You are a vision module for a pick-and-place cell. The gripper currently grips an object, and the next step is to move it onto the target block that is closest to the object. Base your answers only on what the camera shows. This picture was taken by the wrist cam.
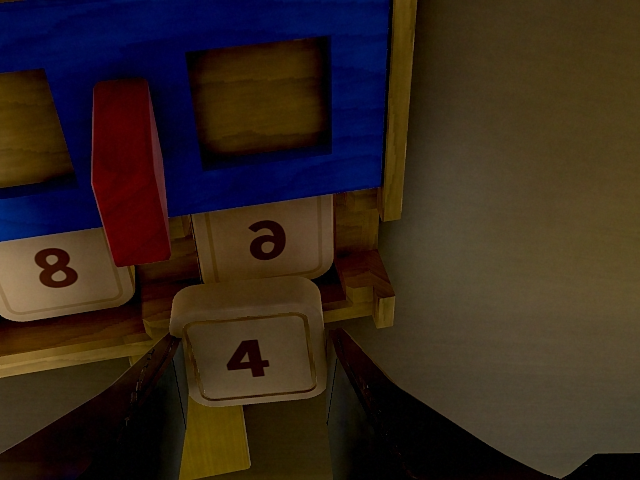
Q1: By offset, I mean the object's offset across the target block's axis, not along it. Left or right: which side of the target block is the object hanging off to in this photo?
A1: left
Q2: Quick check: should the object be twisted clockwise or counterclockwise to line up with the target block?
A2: clockwise
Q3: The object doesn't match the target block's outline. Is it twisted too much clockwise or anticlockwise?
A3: anticlockwise
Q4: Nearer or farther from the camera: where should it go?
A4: nearer
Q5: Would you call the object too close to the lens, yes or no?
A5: No
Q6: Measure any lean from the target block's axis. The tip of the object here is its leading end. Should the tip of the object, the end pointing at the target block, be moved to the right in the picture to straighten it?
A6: No
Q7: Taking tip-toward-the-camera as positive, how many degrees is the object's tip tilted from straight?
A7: -3 degrees
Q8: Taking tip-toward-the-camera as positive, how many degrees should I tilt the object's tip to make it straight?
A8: 3 degrees
